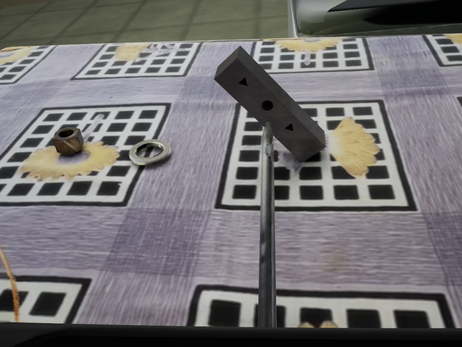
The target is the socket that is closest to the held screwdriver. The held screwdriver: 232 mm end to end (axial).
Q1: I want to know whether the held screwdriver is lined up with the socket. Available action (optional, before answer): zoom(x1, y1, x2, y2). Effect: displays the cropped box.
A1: zoom(230, 70, 330, 170)
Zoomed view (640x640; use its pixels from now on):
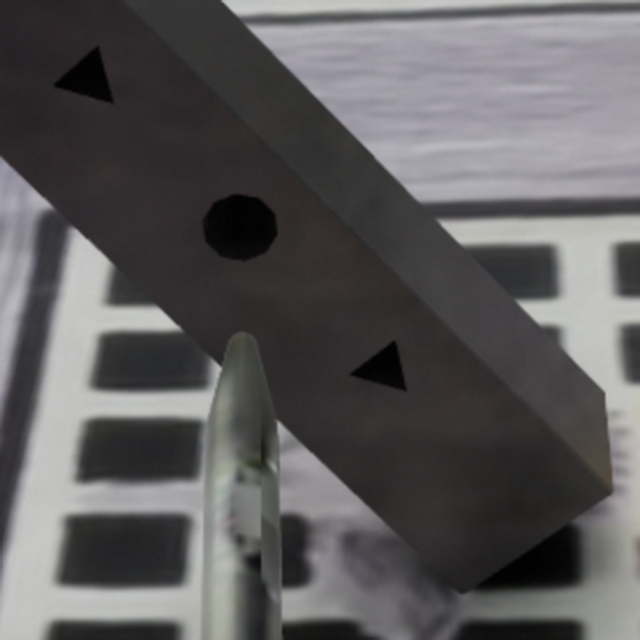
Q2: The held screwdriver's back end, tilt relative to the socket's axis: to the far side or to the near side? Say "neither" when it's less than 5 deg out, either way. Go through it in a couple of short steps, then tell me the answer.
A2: If it were straight, the held screwdriver would be seen about 31° from end-on
It's seen about 31° from end-on
Its back end leans 31 - 31 = 0°
Answer: neither
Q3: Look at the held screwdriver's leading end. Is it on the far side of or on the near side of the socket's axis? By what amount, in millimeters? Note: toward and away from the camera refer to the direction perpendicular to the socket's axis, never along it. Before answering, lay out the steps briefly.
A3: Leading end at [242, 343], socket at [240, 227]
Gap along the axis ≈ 26.1 mm
Pushed straight in, it lands at [257, 204]
Its miss has a component of 25.0 px to the near side
Scale that way ≈ 9.18 px/mm
Offset = 25.0 / 9.18 = 2.7 mm
Answer: near side, 2.7 mm
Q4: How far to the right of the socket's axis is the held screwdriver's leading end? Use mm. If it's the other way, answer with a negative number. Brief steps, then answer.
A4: Leading end at [242, 343], socket at [240, 227]
Gap along the axis ≈ 26.1 mm
Pushed straight in, it lands at [257, 204]
Its miss has a component of 14.9 px right
Scale that way ≈ 10.29 px/mm
Offset = 14.9 / 10.29 = 1.4 mm
Answer: 1.4
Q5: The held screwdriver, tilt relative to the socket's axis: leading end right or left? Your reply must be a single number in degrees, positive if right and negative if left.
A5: -2
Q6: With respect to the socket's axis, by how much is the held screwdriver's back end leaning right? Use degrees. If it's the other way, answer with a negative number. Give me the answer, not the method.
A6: 2
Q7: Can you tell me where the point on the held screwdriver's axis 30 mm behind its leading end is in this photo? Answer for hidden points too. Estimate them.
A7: [236, 533]
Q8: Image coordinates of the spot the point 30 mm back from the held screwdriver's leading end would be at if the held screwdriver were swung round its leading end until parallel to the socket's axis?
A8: [222, 535]
